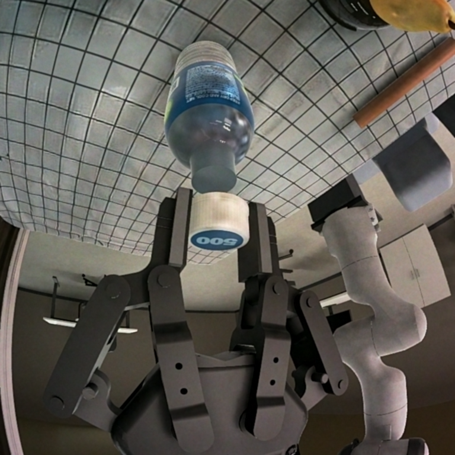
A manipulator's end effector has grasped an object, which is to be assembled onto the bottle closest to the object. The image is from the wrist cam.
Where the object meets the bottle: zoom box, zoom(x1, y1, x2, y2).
zoom(160, 140, 280, 260)
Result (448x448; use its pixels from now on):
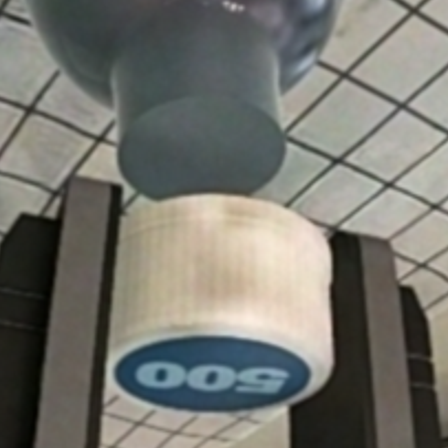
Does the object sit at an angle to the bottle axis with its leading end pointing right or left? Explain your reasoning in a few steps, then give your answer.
Leading end at (213, 260)
10 mm back along its center line: (212, 327)
If it were straight, that would be at (219, 325)
The difference has a component of 7.1 px left
At about 7.78 px/mm, that's 7.1 / 7.78 = 0.9 mm
Its back end leans asin(0.9 / 10) = 5° that way, so its leading end points right
So: Right
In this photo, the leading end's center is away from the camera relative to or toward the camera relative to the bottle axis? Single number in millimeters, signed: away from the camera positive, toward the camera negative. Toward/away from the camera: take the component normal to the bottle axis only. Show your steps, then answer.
Leading end at (213, 260), bottle at (201, 156)
Gap along the axis ≈ 18.6 mm
Pushed straight on, it lands at (203, 157)
Its miss has a component of 1.1 px away from the camera
Scale that way ≈ 4.45 px/mm
Offset = 1.1 / 4.45 = 0.2 mm
So: 0.2
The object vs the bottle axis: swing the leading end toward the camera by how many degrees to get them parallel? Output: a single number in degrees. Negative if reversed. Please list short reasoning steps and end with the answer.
If it were straight, the object would be seen about 56° from end-on
It's seen about 59° from end-on
Its back end leans 59 - 56 = 3° away from the camera, so its leading end points toward the camera
So: -3
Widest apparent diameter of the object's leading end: 232 px
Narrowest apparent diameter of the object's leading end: 119 px
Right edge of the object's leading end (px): (329, 259)
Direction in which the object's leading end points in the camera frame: [-0.01, -0.90, 0.44]
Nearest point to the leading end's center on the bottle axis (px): (211, 259)
